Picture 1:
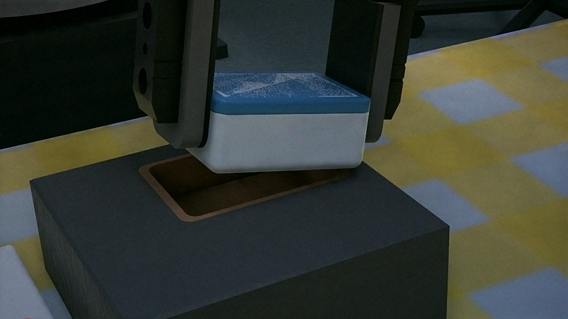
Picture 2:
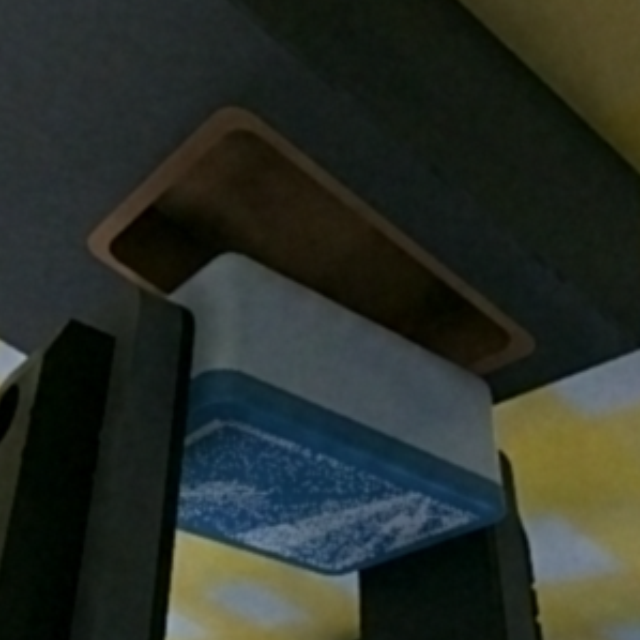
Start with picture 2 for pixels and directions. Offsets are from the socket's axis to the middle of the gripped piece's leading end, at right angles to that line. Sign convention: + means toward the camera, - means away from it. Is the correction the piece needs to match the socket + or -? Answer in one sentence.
The correction is +.
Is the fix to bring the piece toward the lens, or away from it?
Toward the lens, 6.9 mm.
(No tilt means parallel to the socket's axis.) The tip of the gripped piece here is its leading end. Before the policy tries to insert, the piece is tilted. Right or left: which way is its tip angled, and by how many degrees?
Left, 14 degrees
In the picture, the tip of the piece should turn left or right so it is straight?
right
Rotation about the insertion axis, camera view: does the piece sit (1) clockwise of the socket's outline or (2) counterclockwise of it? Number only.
1
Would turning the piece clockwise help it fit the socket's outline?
No.
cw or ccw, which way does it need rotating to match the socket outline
ccw
